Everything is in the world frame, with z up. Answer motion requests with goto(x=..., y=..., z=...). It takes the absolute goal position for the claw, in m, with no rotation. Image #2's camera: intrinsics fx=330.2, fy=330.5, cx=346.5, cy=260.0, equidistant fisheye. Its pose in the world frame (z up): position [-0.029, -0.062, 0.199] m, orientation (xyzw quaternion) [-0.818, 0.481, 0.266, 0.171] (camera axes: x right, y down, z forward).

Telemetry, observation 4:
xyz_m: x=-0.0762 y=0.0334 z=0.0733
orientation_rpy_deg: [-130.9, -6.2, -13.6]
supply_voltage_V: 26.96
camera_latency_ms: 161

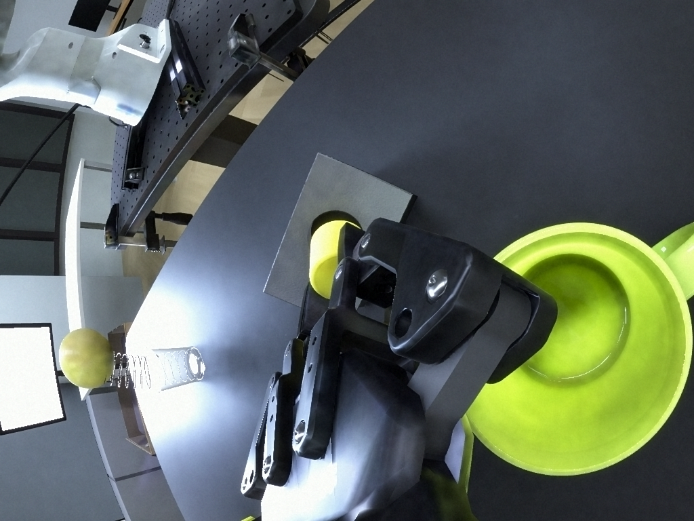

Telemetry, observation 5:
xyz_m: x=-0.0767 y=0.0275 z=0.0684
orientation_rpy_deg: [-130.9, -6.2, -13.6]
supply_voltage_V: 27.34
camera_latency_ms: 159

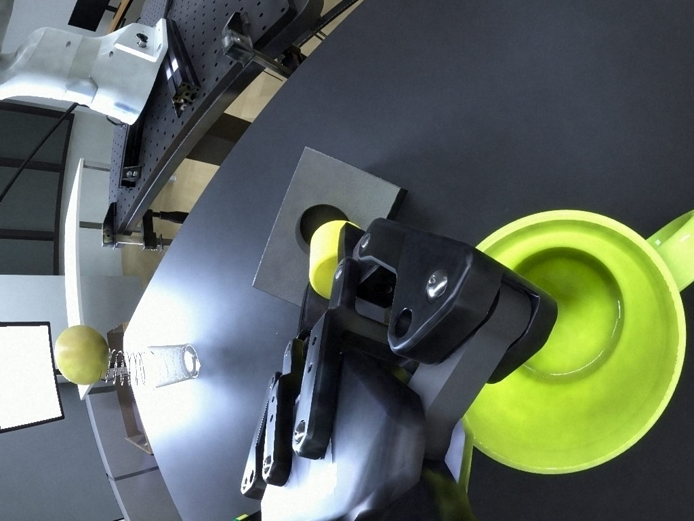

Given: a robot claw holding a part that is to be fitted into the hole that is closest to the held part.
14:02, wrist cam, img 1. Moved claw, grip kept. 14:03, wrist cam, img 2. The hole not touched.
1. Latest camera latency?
159 ms

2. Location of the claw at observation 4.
x=-0.0762 y=0.0334 z=0.0733

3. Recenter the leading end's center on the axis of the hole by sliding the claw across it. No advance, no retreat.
goto(x=-0.0755, y=0.0356, z=0.0751)
